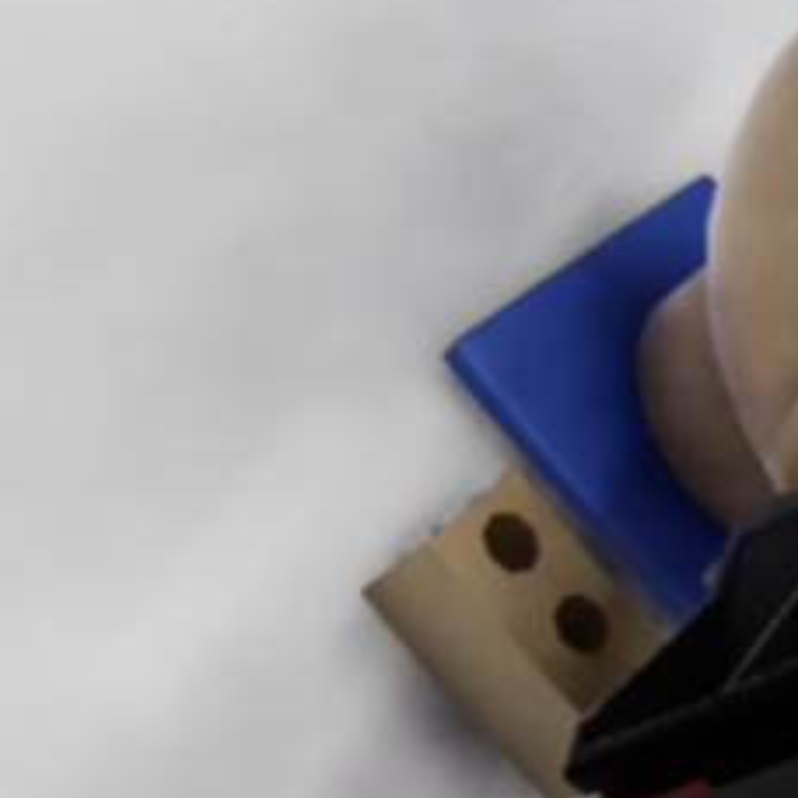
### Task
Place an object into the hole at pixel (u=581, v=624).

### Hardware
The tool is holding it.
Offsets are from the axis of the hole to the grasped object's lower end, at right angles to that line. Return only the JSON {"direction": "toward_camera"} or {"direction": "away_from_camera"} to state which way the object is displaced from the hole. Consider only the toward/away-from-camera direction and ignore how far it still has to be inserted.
{"direction": "away_from_camera"}
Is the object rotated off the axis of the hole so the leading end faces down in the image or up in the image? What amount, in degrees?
6° up
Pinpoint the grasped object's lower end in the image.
x=707, y=581
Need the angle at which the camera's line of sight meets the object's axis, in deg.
50
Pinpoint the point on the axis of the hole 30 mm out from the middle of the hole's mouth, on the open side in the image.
x=669, y=578
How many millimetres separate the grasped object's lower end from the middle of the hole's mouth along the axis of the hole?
25 mm
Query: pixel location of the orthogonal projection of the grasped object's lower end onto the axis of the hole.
x=653, y=586
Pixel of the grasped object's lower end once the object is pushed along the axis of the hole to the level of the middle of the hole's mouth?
x=634, y=618
